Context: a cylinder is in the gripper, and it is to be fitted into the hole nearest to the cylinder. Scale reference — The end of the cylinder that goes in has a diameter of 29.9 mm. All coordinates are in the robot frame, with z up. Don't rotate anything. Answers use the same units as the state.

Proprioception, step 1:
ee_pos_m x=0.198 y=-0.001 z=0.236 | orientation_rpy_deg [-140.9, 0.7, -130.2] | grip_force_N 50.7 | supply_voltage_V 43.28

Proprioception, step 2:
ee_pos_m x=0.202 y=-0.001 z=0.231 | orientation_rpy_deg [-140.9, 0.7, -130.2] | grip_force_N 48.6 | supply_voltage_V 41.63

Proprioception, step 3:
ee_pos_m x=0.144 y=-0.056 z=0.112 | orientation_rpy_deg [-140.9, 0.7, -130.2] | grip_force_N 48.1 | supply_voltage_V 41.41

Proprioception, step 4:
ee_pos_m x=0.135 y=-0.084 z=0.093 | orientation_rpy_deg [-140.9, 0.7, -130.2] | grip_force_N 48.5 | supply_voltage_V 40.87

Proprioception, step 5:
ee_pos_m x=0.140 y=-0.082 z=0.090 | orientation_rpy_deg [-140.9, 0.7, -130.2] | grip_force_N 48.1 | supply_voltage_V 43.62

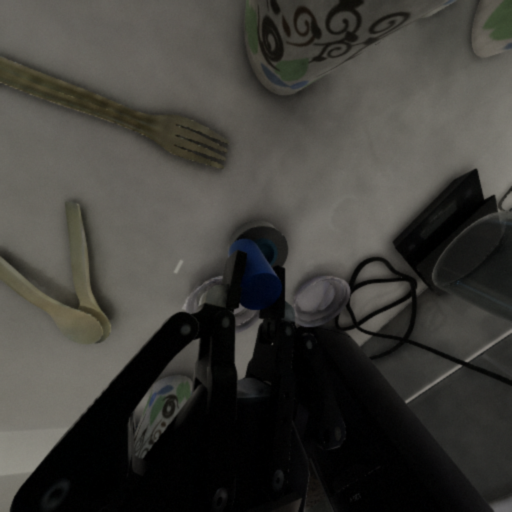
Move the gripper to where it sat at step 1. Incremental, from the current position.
x=0.058 y=0.081 z=0.146
